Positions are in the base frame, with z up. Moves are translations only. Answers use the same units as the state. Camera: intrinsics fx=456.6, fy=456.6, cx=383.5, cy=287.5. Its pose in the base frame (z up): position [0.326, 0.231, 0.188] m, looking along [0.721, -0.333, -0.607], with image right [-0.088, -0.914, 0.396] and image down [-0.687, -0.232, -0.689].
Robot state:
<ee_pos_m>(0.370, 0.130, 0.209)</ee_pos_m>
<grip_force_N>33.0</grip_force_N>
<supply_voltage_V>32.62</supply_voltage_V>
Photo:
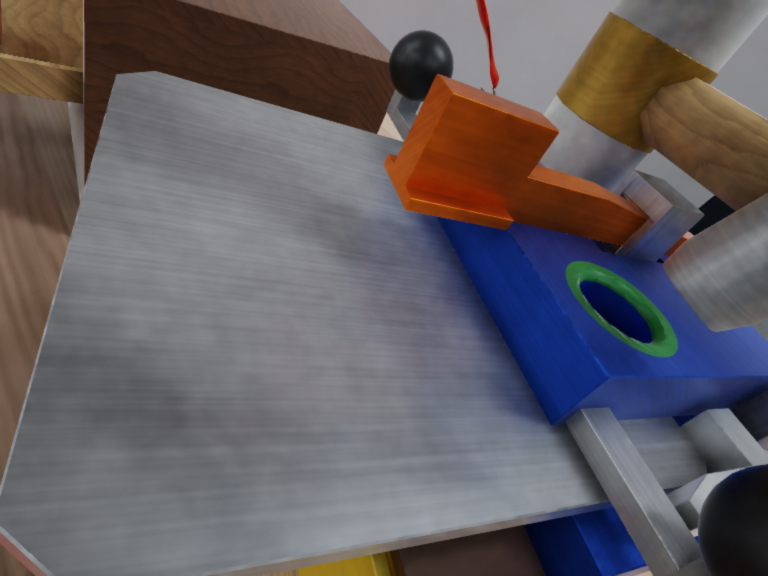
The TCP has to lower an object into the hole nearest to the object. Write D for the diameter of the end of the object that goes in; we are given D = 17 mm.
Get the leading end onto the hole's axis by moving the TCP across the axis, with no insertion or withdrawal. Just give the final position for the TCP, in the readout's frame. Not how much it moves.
(0.381, 0.127, 0.209)
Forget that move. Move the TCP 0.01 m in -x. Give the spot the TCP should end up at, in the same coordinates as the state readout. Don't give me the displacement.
(0.360, 0.130, 0.209)
